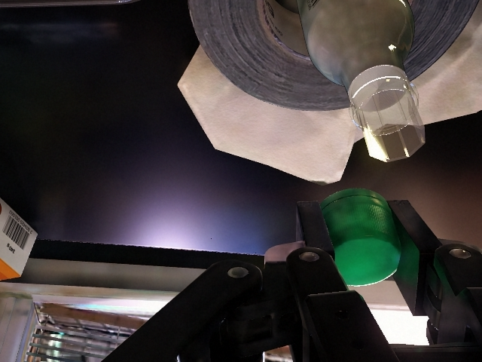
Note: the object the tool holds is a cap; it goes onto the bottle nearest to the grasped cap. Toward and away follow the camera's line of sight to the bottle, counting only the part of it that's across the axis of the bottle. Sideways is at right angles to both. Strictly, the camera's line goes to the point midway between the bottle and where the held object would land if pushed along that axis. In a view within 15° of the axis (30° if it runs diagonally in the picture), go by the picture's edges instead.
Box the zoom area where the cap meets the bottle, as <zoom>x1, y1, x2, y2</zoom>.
<zoom>240, 80, 480, 320</zoom>
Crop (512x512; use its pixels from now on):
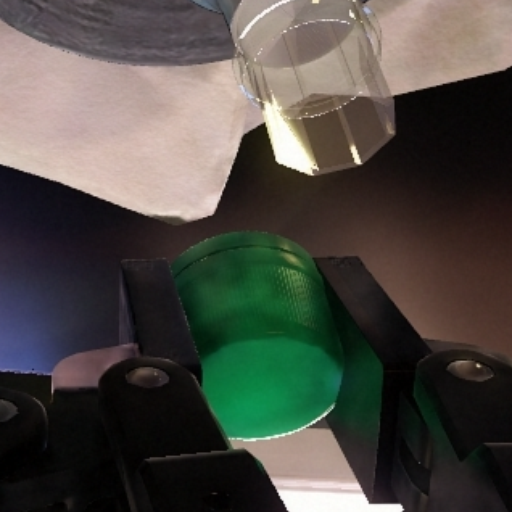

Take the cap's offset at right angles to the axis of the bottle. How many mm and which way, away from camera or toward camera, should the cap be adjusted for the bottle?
5.1 mm toward the camera.

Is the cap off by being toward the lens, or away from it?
Away from the lens, 5.1 mm.

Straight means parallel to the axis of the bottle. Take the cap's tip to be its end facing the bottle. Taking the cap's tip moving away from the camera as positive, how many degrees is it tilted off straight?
9°

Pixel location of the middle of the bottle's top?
(333, 132)

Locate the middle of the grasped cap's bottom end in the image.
(238, 289)

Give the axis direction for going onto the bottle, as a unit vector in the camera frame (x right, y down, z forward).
[-0.03, -0.76, 0.65]

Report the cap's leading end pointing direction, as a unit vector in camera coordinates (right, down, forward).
[0.02, -0.65, 0.76]

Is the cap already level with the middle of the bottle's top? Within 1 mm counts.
No

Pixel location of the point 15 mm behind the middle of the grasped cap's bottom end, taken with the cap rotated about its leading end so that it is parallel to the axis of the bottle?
(256, 368)

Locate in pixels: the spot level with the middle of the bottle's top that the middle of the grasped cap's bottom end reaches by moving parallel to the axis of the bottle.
(214, 186)

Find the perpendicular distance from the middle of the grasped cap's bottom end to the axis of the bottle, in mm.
21.8 mm
